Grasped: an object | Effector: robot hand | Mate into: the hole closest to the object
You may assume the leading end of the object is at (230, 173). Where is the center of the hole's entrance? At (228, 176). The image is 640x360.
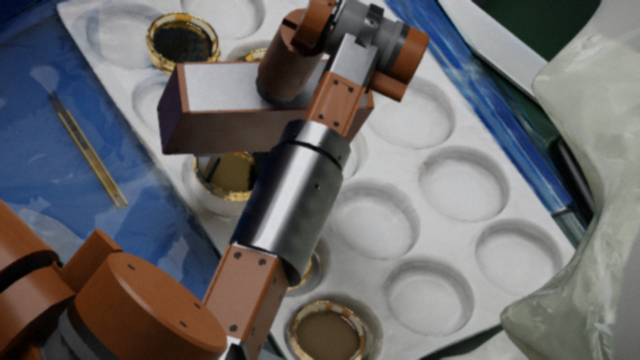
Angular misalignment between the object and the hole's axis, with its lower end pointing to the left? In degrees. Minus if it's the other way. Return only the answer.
-3
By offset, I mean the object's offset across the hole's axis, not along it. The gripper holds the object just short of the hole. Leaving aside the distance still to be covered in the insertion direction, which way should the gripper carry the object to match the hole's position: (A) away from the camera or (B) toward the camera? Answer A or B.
A
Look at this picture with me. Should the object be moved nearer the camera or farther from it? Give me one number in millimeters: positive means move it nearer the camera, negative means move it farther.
-10.4 mm
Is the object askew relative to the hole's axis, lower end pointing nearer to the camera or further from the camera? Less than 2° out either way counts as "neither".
Nearer
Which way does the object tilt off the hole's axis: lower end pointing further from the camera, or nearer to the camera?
Nearer
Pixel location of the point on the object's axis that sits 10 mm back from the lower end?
(232, 165)
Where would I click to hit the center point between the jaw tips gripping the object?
(231, 165)
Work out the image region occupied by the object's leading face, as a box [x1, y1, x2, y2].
[193, 145, 268, 201]
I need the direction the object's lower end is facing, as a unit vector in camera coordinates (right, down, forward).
[-0.18, 0.66, 0.73]
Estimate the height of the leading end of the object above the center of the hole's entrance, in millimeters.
18.3
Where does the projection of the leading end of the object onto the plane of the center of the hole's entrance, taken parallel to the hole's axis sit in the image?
(226, 185)
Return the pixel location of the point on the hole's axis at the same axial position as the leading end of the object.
(232, 164)
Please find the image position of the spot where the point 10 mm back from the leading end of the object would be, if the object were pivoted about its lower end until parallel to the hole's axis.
(233, 166)
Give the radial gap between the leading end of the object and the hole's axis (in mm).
10.4
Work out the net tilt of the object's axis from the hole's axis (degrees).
5
